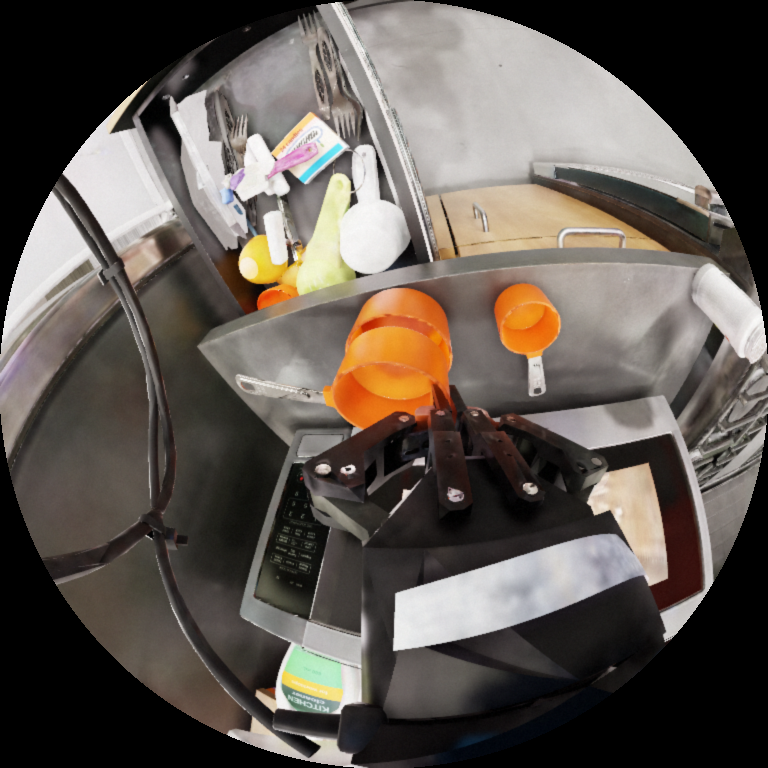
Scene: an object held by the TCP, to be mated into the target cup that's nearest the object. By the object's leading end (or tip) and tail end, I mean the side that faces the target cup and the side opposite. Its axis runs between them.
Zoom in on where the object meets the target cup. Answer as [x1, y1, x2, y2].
[270, 240, 510, 480]
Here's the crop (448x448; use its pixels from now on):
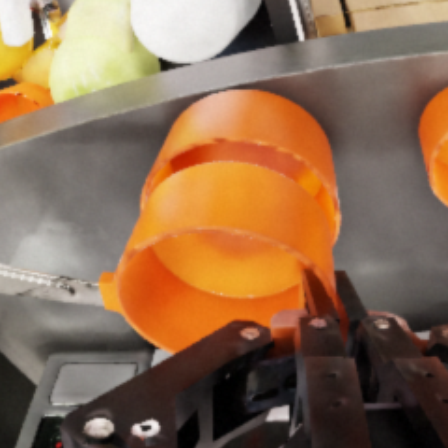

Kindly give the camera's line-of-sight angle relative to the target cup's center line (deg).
43

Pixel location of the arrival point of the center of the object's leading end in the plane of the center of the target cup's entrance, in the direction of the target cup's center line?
[242, 189]

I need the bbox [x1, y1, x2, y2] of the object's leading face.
[142, 159, 329, 296]

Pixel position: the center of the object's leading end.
[234, 236]

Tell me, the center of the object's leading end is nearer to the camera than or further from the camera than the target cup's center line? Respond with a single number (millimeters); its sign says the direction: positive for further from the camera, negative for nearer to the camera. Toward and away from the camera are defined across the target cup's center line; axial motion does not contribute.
-19.2

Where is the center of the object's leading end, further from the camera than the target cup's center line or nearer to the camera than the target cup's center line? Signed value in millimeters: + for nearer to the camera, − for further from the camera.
19.2

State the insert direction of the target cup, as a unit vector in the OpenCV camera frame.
[0.14, -0.74, 0.65]

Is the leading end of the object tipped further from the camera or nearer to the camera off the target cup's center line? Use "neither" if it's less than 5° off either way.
neither

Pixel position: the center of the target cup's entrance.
[238, 222]

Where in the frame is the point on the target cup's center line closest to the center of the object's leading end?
[231, 270]

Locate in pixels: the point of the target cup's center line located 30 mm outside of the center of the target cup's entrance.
[230, 274]

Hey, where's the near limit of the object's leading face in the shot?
[246, 160]

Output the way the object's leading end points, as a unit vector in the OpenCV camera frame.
[0.14, -0.74, 0.66]

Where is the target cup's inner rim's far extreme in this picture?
[229, 283]

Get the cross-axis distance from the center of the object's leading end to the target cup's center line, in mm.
19.2
